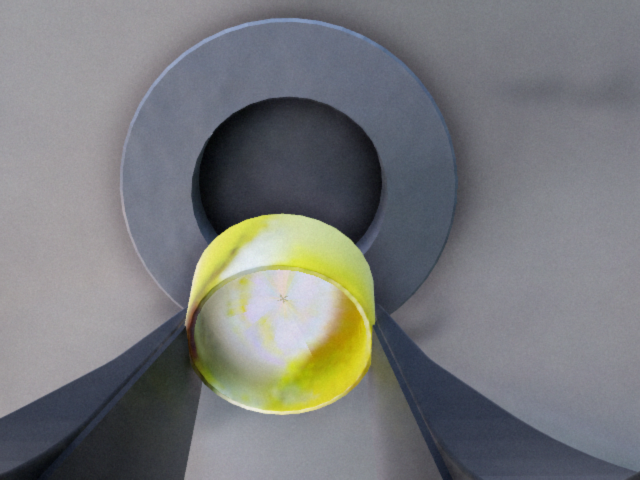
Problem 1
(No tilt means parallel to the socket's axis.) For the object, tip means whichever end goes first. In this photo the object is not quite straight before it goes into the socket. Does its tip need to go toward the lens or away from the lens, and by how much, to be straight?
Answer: Away from the lens, 10.9°
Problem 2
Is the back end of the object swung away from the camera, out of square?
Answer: Yes
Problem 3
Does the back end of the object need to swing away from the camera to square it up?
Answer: No
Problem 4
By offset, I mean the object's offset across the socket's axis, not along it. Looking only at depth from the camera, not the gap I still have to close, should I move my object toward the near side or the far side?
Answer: Toward the near side.
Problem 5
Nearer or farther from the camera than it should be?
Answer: farther
